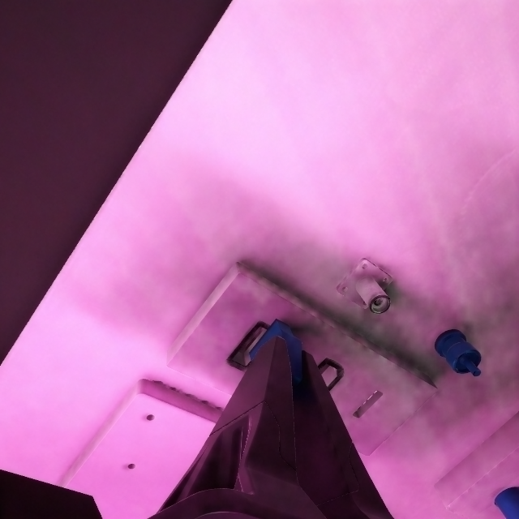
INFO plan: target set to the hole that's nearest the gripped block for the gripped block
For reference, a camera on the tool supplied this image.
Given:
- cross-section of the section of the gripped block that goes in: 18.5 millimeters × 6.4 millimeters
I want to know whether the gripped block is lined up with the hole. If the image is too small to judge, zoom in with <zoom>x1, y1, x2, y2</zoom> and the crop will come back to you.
<zoom>210, 250, 330, 370</zoom>
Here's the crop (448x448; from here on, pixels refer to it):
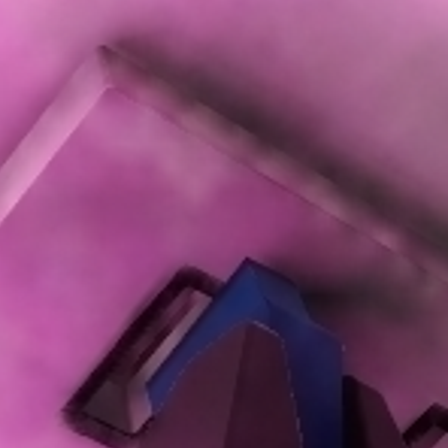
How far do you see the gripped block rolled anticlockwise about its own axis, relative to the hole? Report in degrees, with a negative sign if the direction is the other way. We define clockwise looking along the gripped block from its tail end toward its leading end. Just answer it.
1
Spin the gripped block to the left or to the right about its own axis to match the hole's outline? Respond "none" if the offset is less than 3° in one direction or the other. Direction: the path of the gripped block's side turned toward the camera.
none
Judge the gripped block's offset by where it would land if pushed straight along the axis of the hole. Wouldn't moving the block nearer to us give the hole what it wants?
No
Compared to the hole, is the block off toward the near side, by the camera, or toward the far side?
Toward the near side, 3 mm.
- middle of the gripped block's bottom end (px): [219, 333]
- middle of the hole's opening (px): [160, 364]
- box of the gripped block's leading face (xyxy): [144, 255, 294, 407]
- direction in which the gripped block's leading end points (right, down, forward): [-0.17, -0.42, 0.89]
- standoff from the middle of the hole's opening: 1 mm
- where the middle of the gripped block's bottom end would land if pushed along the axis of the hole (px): [217, 326]
